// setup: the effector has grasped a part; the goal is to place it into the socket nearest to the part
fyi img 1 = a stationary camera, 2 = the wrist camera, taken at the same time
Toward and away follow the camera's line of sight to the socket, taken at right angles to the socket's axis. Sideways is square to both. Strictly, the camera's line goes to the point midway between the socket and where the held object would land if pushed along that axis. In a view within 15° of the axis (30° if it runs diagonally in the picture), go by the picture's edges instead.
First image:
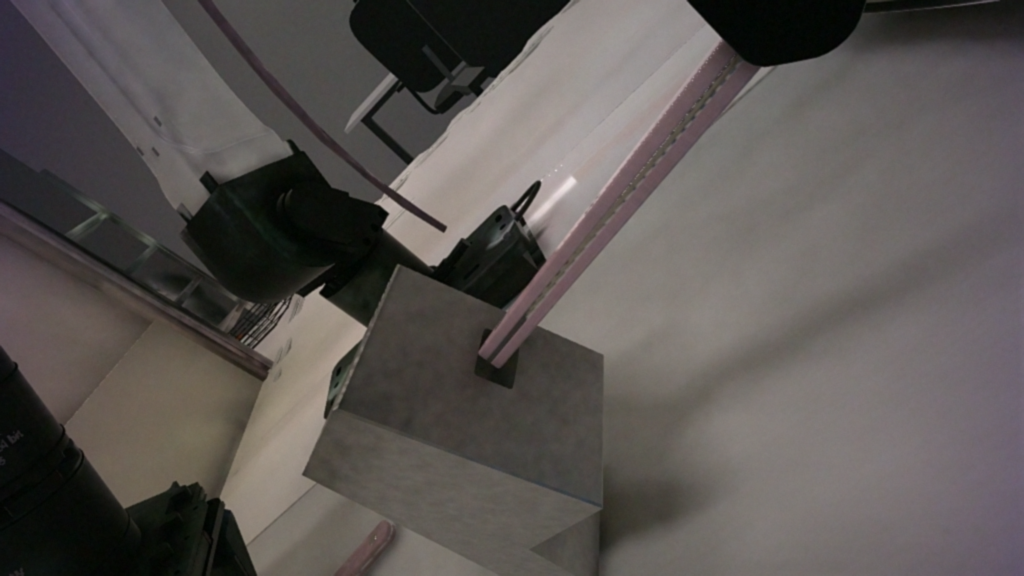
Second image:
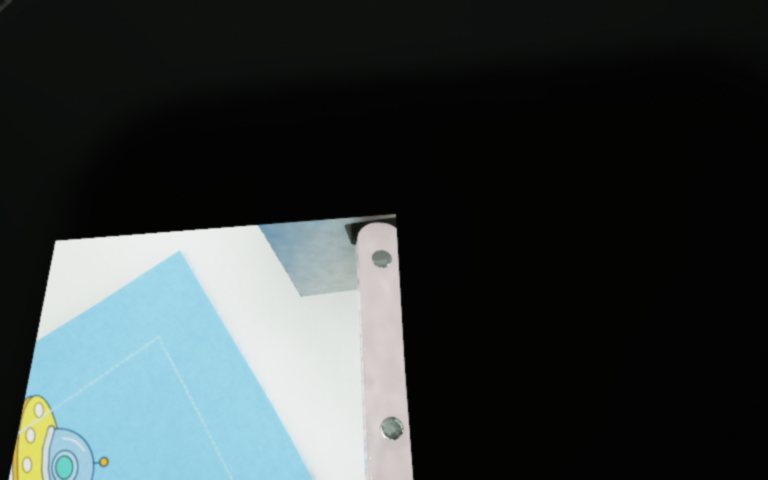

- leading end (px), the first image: (492,353)
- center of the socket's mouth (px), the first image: (498,357)
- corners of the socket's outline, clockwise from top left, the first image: (484,326), (520,342), (513,390), (473,374)
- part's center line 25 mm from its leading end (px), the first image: (534,303)
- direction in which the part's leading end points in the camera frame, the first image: [-0.44, 0.59, 0.68]
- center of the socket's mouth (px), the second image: (377,231)
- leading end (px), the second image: (377,228)
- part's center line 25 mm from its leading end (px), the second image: (382,309)
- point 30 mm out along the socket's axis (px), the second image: (384,328)
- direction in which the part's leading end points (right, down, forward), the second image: [-0.06, -0.86, 0.51]
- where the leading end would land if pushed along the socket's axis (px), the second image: (377,227)
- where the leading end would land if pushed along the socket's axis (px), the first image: (492,353)
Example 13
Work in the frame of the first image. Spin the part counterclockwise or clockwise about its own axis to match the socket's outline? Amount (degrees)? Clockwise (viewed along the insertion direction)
16° counterclockwise
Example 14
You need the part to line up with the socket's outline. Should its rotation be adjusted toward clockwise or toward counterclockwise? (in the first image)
It should be adjusted toward counterclockwise.
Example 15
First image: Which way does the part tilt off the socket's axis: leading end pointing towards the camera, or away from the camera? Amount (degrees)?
1° away
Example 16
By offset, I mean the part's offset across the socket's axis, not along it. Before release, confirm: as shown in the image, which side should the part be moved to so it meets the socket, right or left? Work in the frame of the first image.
Right
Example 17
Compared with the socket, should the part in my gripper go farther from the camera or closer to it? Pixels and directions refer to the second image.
It should go farther from the camera.
